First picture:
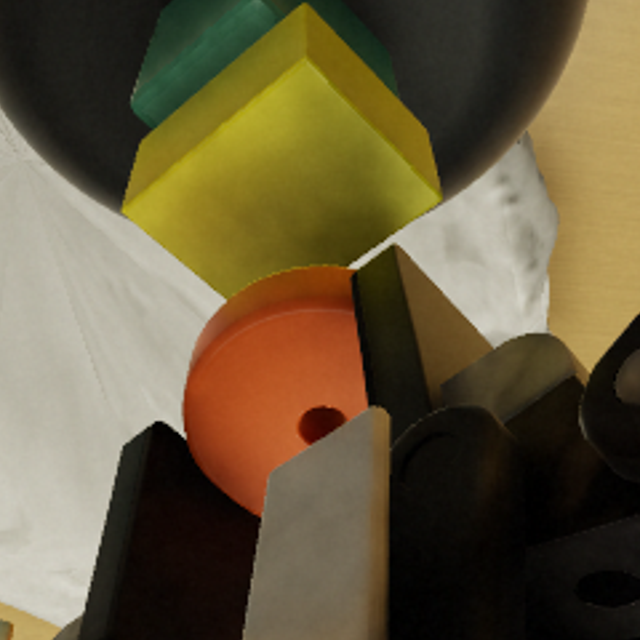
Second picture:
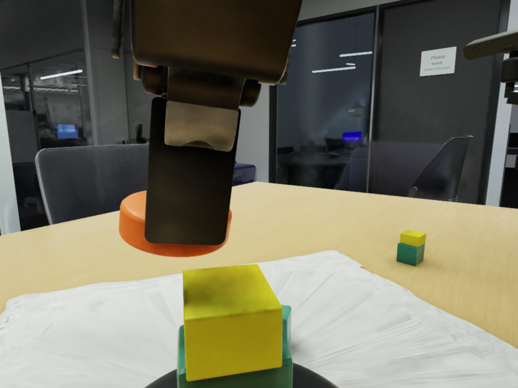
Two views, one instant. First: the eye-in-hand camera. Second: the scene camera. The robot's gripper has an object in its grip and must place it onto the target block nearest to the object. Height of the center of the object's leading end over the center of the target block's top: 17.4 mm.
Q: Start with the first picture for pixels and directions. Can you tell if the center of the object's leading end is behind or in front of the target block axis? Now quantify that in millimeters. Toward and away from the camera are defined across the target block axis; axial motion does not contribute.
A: 17 mm behind
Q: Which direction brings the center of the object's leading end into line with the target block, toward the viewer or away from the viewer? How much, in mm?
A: 17 mm toward
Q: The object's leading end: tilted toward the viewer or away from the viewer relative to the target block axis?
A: away
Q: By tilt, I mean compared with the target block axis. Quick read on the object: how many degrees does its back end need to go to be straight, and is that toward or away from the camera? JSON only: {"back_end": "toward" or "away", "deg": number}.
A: {"back_end": "away", "deg": 10.5}
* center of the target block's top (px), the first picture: [280, 206]
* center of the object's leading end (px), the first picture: [322, 380]
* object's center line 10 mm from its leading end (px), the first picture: [323, 423]
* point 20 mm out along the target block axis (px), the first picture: [277, 295]
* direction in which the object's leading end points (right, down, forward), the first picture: [0.03, -0.44, 0.90]
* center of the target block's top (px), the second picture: [226, 286]
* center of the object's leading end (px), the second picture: [175, 234]
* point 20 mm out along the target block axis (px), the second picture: [225, 229]
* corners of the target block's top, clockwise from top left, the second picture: [182, 269], [257, 262], [283, 307], [183, 319]
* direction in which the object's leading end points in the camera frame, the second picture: [-0.16, 0.95, 0.27]
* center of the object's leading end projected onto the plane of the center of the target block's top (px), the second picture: [177, 282]
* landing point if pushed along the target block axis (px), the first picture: [320, 300]
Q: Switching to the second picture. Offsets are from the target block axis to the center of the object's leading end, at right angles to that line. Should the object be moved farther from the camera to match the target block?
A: No
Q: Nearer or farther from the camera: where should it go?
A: nearer
